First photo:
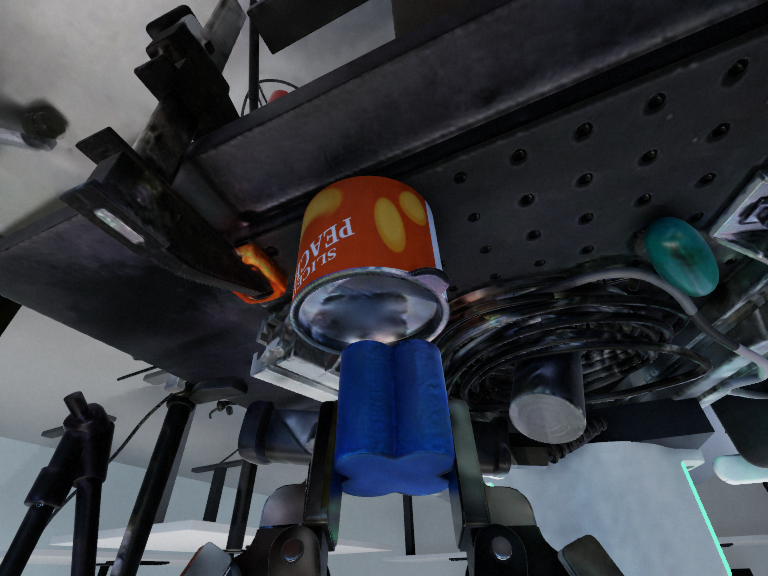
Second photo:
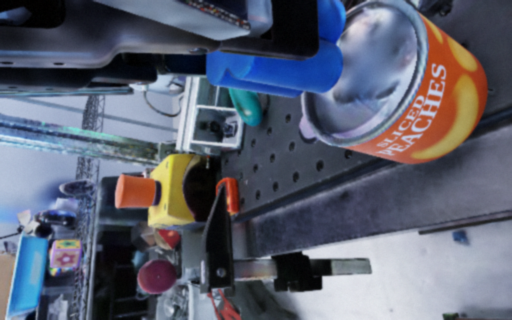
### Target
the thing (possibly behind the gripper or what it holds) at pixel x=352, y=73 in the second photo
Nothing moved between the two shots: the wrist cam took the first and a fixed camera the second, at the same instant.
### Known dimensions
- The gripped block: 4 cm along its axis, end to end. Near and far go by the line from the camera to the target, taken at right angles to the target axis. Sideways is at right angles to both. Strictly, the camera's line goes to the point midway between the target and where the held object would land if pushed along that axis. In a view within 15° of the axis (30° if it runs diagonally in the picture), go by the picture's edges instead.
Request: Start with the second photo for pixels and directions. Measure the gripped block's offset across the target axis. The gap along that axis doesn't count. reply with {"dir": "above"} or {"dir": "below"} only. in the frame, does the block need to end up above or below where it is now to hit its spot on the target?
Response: {"dir": "below"}

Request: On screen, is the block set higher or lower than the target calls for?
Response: higher

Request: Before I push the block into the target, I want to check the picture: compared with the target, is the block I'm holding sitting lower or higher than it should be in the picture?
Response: higher

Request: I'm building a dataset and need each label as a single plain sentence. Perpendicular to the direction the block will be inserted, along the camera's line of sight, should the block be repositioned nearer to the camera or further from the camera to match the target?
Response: It should be repositioned nearer to the camera.

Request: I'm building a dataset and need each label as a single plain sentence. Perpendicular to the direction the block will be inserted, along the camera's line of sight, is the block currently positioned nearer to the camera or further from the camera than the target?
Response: It is positioned further from the camera.

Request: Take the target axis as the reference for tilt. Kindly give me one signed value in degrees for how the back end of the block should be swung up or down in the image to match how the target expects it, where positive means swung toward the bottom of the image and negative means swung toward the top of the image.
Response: -7°

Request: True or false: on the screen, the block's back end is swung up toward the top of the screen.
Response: False

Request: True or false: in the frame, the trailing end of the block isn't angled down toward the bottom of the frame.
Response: False
